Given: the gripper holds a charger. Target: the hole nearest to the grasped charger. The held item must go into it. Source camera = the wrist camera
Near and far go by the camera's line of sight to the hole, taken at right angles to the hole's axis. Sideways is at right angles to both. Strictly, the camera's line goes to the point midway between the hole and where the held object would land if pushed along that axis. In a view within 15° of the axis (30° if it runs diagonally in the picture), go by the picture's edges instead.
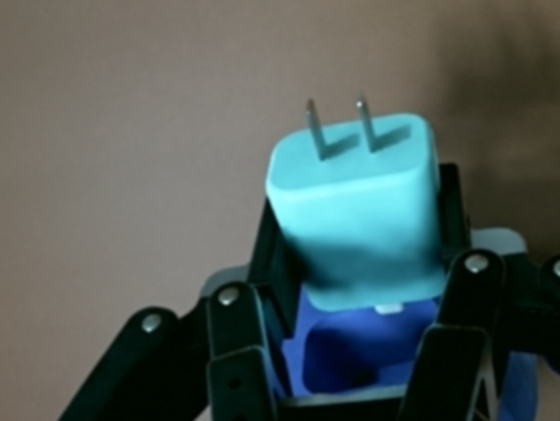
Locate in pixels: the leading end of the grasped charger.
[391, 308]
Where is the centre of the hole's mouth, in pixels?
[368, 343]
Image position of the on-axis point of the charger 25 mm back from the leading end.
[375, 249]
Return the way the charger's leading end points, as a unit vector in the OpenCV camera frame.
[0.16, 0.74, 0.66]
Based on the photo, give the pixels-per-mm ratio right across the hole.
3.3
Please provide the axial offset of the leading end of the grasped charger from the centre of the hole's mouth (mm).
1
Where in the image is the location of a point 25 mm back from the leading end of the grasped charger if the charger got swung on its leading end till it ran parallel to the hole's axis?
[359, 254]
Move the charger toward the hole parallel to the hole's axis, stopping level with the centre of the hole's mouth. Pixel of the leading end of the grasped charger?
[393, 310]
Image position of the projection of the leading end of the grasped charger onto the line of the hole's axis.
[366, 341]
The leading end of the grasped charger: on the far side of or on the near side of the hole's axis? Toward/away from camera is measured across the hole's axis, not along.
far side
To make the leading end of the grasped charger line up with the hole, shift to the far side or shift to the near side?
near side
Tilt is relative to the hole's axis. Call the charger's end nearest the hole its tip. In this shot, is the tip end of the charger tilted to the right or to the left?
It's tilted to the left.
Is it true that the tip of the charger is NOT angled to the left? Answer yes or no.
no
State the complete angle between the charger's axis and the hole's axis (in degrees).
11
